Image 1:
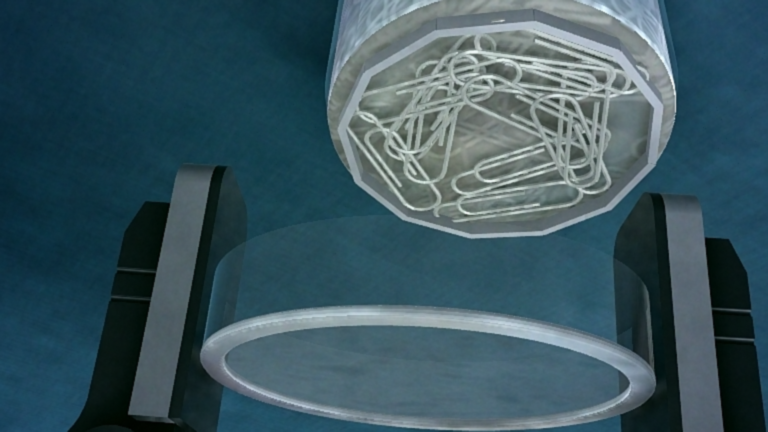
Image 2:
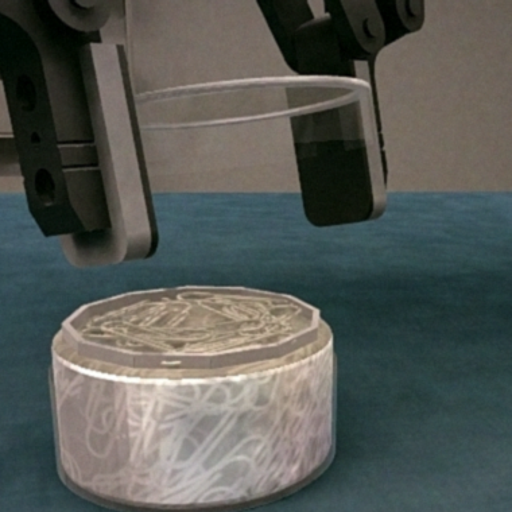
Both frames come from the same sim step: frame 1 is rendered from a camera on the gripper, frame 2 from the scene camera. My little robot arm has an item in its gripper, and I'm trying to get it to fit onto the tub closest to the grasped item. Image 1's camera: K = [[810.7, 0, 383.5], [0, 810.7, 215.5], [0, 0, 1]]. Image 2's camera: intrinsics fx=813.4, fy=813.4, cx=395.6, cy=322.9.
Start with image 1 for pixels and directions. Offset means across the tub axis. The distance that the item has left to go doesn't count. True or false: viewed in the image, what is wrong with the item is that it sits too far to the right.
False

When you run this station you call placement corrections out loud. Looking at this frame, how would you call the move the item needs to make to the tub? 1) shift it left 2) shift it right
2

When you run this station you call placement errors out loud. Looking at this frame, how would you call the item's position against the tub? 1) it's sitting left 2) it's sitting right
1

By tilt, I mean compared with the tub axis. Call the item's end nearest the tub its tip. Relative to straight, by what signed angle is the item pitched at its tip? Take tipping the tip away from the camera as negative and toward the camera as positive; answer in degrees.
+12°

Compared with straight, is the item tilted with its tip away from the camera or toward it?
It's tilted with its tip toward the camera.

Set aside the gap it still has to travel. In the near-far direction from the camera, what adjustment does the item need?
Move it farther from the camera.

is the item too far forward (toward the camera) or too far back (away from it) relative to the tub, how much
too far forward, 2.8 mm

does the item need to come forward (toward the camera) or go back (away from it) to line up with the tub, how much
back, 2.8 mm
